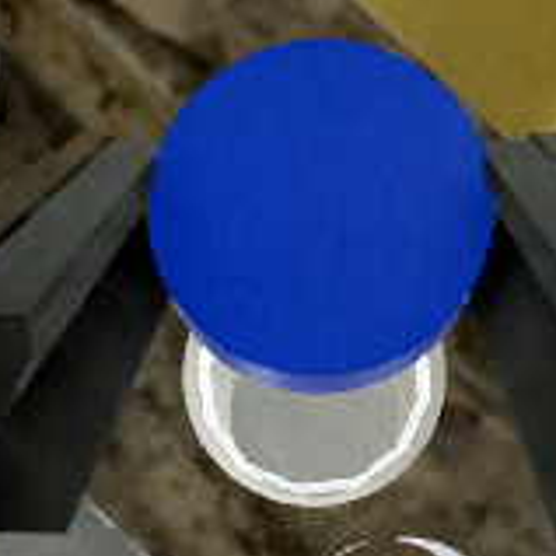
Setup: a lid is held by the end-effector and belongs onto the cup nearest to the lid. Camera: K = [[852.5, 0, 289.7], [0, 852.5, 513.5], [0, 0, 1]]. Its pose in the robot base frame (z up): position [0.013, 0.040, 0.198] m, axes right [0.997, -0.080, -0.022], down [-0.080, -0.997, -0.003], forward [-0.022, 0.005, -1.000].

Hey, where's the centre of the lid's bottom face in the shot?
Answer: (319, 235)
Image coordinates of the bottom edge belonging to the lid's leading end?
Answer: (319, 394)
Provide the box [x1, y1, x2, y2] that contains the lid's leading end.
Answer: [159, 81, 481, 393]
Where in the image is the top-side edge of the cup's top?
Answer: (314, 259)
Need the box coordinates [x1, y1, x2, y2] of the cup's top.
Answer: [199, 261, 429, 491]
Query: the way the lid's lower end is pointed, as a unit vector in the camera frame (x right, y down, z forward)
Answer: [0.03, 0.08, 1.00]
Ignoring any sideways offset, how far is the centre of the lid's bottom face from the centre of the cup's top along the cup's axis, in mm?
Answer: Hard to tell from nearly end-on: probably 20 to 36 mm. A look from the side would help.
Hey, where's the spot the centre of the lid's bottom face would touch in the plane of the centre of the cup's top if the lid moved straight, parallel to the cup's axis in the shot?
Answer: (317, 280)
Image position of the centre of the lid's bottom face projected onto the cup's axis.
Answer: (315, 349)
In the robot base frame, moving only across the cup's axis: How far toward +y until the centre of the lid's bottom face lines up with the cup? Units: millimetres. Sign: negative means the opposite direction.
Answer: -16.1
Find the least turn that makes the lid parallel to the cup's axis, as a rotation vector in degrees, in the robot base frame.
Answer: [4, 0, 0]
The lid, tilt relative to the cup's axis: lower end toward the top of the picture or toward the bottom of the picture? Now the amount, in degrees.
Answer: down, 4°
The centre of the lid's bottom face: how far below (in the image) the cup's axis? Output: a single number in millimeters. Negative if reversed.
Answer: -16.2
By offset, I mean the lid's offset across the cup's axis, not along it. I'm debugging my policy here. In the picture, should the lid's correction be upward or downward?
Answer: Downward
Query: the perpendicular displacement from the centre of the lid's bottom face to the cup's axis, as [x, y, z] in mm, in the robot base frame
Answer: [-1.9, -16.1, 0.0]
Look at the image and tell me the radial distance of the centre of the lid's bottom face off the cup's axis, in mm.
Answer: 16.2 mm
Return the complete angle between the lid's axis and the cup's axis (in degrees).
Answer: 4°
